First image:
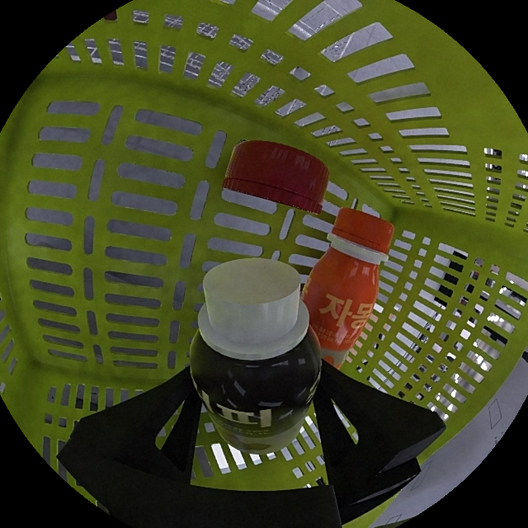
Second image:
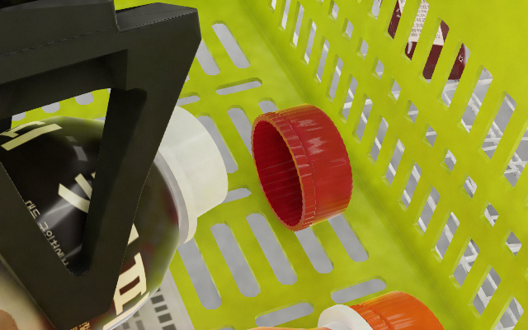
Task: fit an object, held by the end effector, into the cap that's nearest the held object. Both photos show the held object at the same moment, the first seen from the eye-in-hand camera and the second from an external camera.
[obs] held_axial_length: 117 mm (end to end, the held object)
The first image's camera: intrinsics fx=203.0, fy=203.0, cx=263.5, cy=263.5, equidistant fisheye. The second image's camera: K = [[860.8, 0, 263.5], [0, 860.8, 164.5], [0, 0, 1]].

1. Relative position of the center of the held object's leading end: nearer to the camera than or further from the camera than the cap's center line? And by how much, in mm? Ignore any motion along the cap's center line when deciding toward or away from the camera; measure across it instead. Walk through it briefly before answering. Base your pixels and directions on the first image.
The first image: leading end at (251, 276), cap at (270, 200)
The second image: leading end at (191, 155), cap at (276, 173)
Let g be the gap along the axis, d the offset away from the first image's camera, and s the offset to the right in the first image
s ≈ 0.6 mm
In the first image it looks 26.7 mm out along the axis: 1.0 g + 0.02 d = 26.7
In the second image it looks -13.1 mm across the axis (down is positive): 0.93 d + 0.38 s = -13.1
Solving: g = 27.0 mm, d = -14.3 mm
So: nearer, 14.3 mm
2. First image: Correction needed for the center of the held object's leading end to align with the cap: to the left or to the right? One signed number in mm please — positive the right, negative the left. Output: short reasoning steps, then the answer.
Leading end at (251, 276), cap at (270, 200)
Gap along the axis ≈ 26.9 mm
Pushed straight in, it lands at (272, 200)
Its miss has a component of 1.8 px to the right
Scale that way ≈ 2.83 px/mm
Offset = 1.8 / 2.83 = 0.6 mm
So: -0.6
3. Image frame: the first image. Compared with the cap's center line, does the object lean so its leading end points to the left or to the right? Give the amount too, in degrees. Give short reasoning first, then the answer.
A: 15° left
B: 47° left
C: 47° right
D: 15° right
Leading end at (251, 276)
50 mm back along its center line: (255, 366)
If it were straight, that would be at (226, 371)
The difference has a component of 27.7 px to the right
At about 2.09 px/mm, that's 27.7 / 2.09 = 13.3 mm
Its tail end leans asin(13.3 / 50) = 15° that way, so its leading end points to the left
So: A
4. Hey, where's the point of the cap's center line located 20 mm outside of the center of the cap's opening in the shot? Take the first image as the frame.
(257, 248)
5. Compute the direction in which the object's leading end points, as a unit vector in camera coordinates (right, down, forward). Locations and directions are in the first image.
[-0.01, -0.92, -0.40]
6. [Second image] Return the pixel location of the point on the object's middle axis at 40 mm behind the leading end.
(81, 218)
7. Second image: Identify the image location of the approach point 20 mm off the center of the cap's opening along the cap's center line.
(220, 191)
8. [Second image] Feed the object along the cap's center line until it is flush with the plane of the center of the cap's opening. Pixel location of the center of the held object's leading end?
(270, 132)
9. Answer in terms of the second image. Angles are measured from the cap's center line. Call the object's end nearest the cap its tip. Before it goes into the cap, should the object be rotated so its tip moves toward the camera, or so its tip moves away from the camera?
It should be rotated so its tip moves toward the camera.
